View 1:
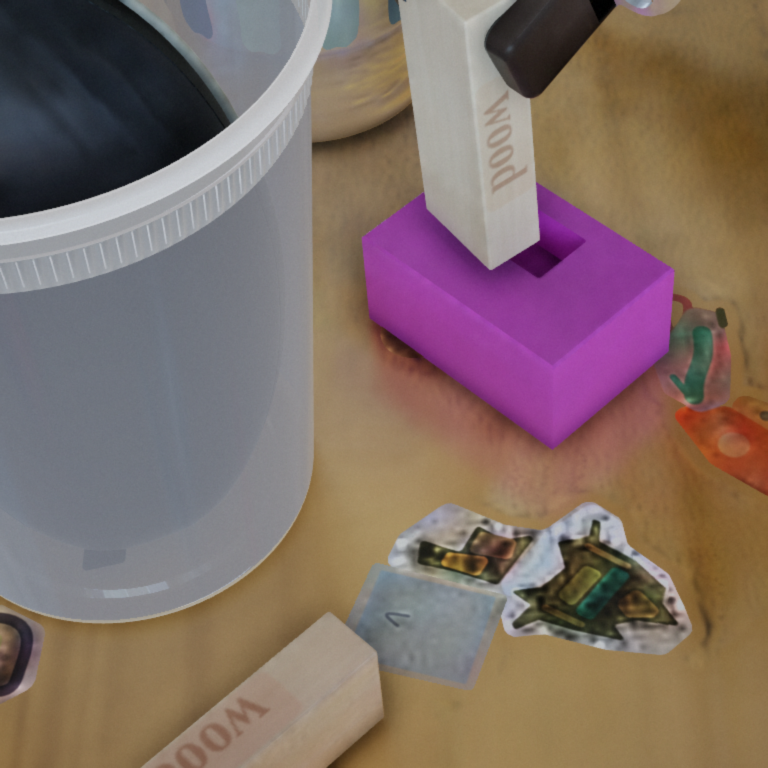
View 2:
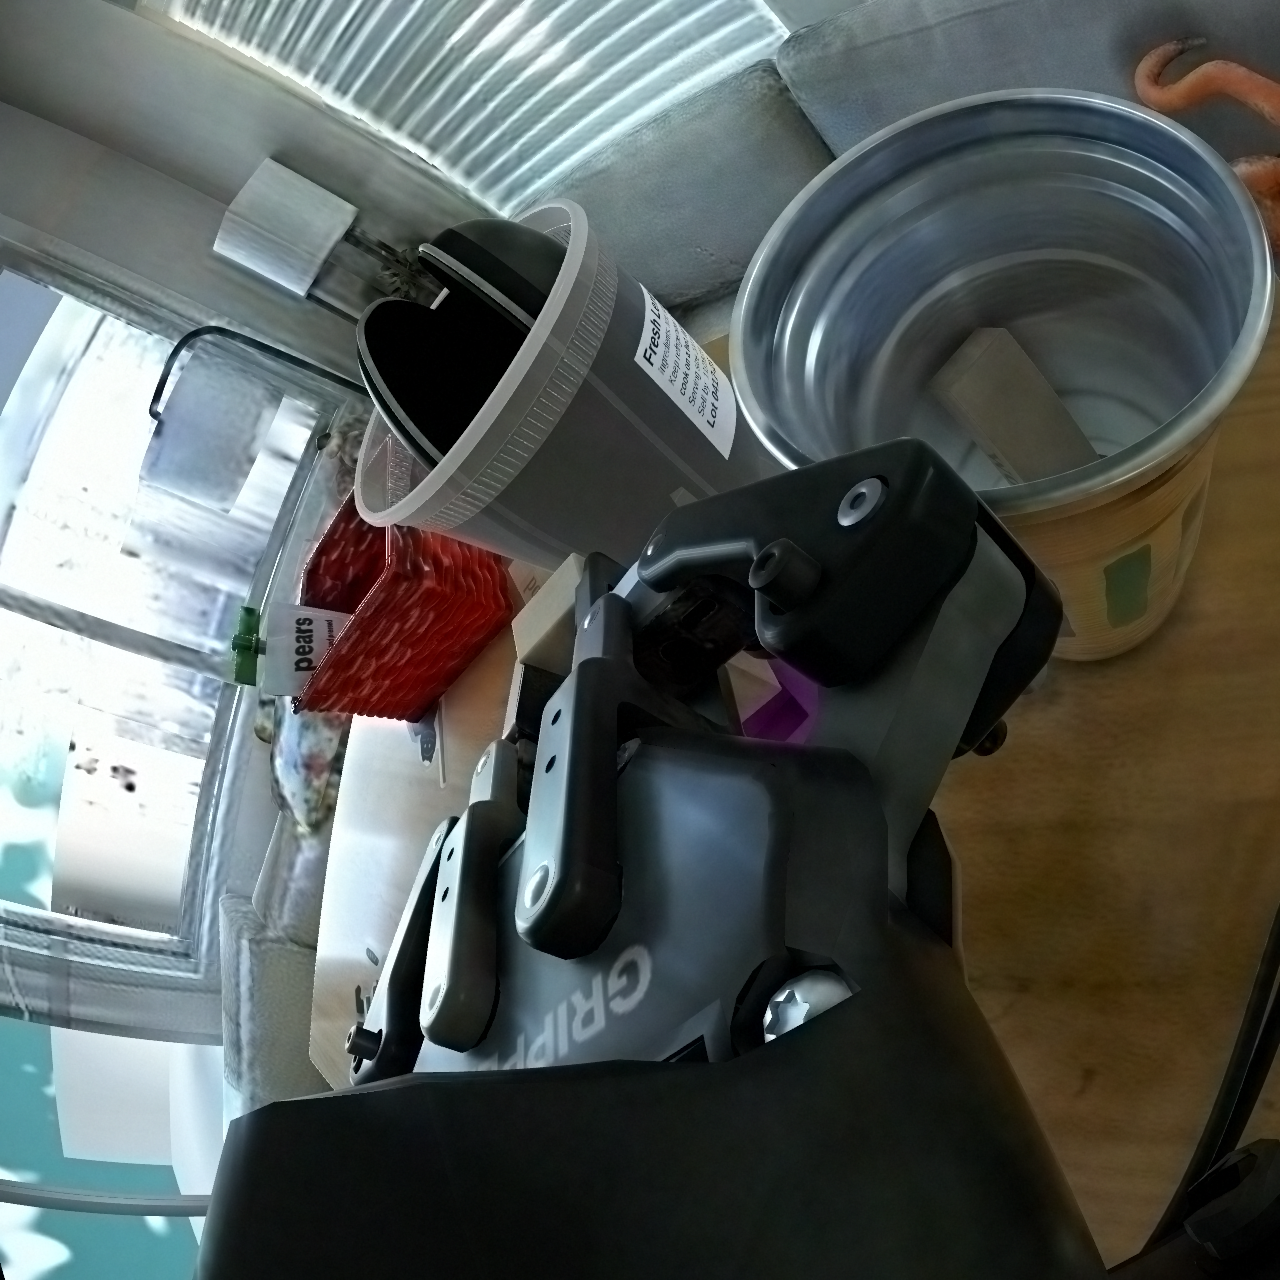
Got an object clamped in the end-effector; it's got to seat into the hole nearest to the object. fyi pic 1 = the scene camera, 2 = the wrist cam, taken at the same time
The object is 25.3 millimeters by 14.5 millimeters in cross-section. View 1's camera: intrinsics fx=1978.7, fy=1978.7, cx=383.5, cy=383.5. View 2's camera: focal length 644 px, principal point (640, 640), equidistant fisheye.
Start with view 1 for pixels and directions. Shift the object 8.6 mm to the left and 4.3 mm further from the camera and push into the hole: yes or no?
No. That move goes the wrong way. Swing the object's rear end 3° to the right and 3° further from the camera, pivoting on its leading end. Turn it 10° anticlockwise, as seen from its rear end. Move the object 8.6 mm to the right and 4.3 mm further from the camera. Then slide it straight in.

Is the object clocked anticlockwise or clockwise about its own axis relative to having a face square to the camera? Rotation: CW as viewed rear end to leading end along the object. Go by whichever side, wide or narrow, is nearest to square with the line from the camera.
anticlockwise
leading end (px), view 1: (482, 224)
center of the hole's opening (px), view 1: (520, 231)
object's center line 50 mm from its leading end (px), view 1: (466, 67)
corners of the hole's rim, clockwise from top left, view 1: (453, 222), (501, 186), (587, 240), (538, 278)
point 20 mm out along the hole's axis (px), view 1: (519, 169)
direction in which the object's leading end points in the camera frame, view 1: [0.11, 0.60, 0.79]
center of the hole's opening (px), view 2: (764, 729)
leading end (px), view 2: (743, 697)
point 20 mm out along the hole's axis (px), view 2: (727, 716)
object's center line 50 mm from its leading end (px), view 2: (625, 644)
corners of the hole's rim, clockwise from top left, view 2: (779, 679), (809, 715), (748, 778), (722, 741)
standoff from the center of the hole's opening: 6.9 mm
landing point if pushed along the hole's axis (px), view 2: (755, 702)
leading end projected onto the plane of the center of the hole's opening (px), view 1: (483, 245)

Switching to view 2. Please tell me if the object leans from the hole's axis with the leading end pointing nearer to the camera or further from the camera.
nearer

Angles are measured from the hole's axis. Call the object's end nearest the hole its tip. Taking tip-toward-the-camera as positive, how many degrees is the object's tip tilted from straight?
4 degrees

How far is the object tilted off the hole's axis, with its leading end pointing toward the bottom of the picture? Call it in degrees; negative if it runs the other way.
2

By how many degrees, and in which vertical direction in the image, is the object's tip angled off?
2° down
